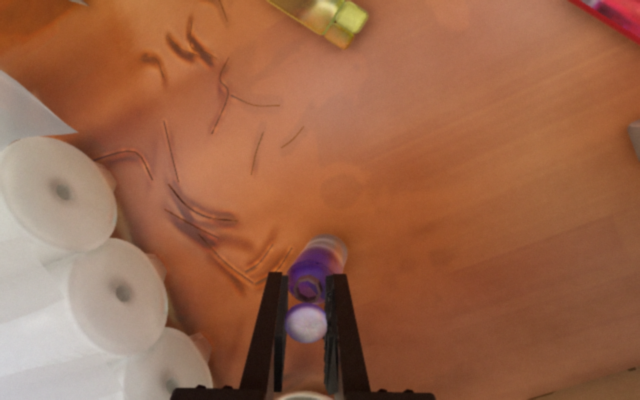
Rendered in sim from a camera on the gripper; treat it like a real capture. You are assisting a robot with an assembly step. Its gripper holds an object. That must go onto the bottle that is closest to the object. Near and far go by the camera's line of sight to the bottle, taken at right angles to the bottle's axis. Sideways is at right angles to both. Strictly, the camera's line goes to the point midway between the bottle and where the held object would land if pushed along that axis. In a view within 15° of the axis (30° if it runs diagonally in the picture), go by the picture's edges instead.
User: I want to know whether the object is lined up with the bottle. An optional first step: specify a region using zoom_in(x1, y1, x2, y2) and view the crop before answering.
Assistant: zoom_in(260, 250, 370, 360)
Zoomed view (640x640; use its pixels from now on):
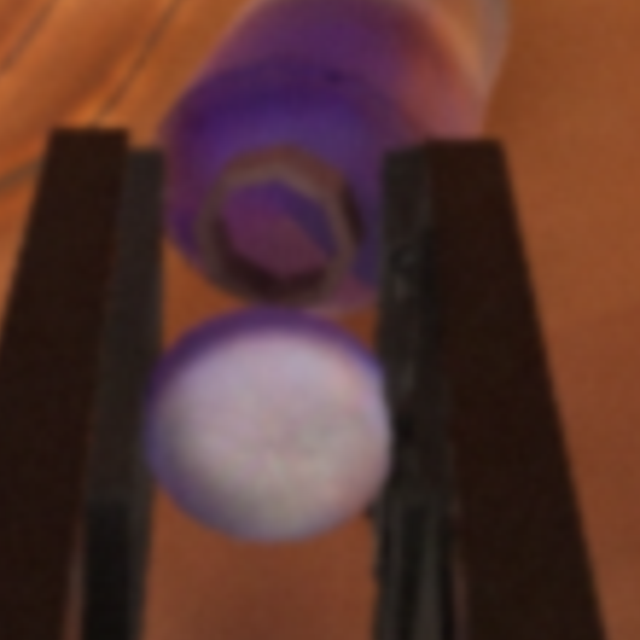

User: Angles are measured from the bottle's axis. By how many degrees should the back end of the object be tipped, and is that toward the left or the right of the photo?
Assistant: 11°, toward the left.

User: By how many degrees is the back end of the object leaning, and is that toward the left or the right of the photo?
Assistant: 11°, toward the right.

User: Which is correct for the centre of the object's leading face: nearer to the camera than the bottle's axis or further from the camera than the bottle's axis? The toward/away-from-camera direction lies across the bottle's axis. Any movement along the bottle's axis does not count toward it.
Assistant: Further

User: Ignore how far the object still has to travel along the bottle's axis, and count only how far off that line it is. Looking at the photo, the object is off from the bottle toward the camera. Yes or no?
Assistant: No

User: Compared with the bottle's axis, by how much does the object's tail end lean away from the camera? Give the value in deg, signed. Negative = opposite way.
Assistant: -6

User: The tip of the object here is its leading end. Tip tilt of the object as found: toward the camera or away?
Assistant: As found, the tip is tilted 6° away from the camera.
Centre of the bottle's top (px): (273, 240)
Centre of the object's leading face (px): (270, 398)
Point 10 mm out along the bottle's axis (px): (244, 300)
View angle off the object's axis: 30°
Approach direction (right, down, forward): [0.19, -0.26, 0.95]
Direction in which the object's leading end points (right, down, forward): [-0.02, -0.25, 0.97]
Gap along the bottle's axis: 18.6 mm
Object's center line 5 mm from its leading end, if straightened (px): (254, 435)
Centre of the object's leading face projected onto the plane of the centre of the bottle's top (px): (322, 278)
